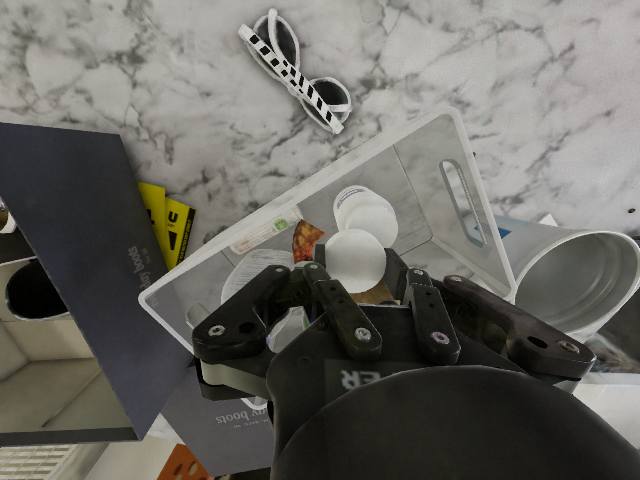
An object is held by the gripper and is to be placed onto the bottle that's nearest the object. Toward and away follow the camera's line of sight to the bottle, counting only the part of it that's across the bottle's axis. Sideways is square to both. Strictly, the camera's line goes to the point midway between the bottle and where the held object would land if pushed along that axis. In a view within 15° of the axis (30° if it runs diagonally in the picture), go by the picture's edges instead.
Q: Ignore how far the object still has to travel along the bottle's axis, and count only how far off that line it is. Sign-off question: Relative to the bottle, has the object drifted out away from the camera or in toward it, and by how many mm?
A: Out away from the camera, 5.7 mm

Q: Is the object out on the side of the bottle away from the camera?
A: Yes

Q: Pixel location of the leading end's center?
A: [351, 258]

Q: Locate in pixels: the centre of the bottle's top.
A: [373, 231]

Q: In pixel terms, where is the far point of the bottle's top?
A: [382, 252]

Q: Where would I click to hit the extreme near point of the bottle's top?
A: [362, 210]

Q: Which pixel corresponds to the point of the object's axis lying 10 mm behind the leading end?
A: [353, 263]

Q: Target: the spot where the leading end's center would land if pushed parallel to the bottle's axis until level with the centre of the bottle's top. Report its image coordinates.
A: [349, 250]

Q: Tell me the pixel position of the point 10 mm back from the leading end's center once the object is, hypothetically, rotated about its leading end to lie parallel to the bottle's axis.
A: [353, 263]

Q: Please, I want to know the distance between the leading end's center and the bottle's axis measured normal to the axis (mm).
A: 24.7 mm
